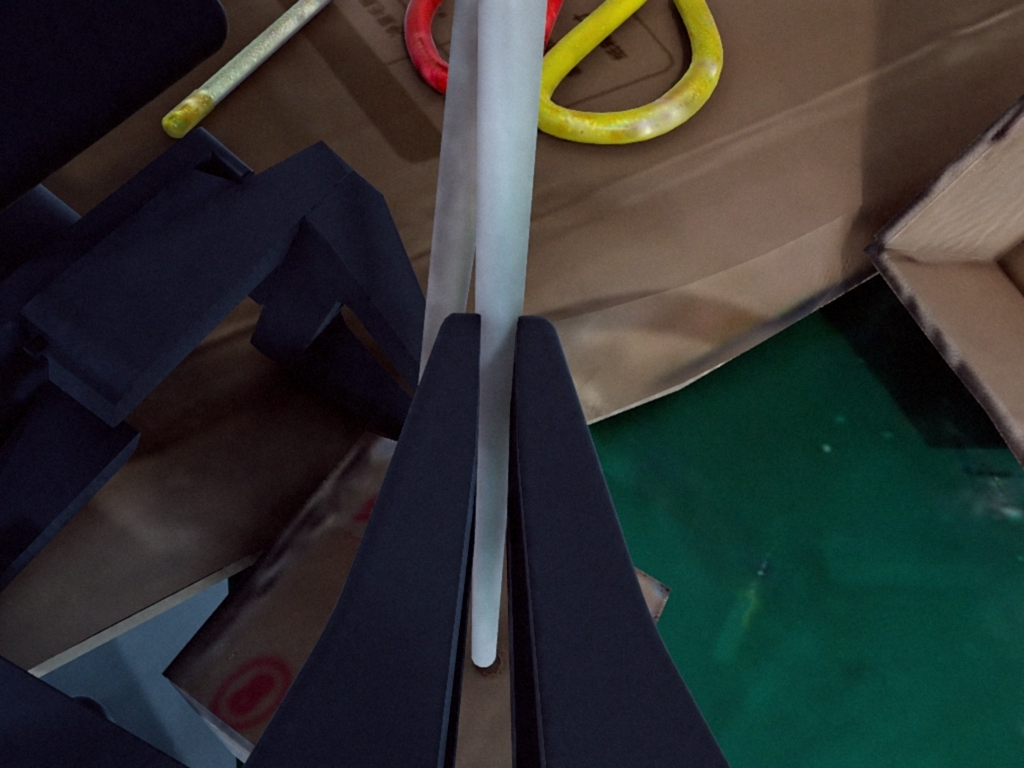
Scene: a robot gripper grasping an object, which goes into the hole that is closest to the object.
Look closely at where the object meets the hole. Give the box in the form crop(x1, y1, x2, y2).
crop(430, 600, 540, 710)
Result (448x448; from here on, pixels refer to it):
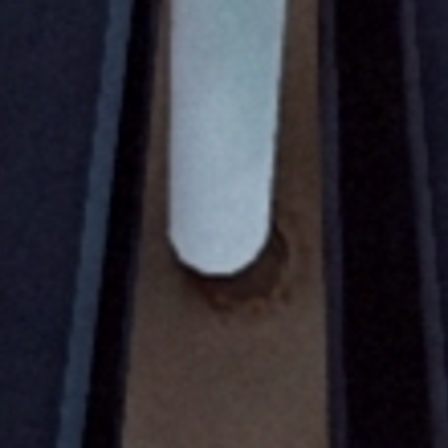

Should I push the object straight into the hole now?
Not yet. Swing the object's top 3.7 degrees right, pivoting on its bottom. Move the object 0.0015 m right. Then guide it straight in.

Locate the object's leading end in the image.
[217, 228]

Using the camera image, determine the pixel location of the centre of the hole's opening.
[242, 255]

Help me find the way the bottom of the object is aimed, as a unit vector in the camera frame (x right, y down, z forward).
[-0.04, 0.58, 0.81]

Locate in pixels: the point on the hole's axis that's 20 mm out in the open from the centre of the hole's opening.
[276, 135]

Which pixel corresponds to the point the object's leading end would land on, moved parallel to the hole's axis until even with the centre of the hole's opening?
[211, 255]

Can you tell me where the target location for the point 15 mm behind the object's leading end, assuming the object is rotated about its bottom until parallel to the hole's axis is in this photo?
[241, 136]
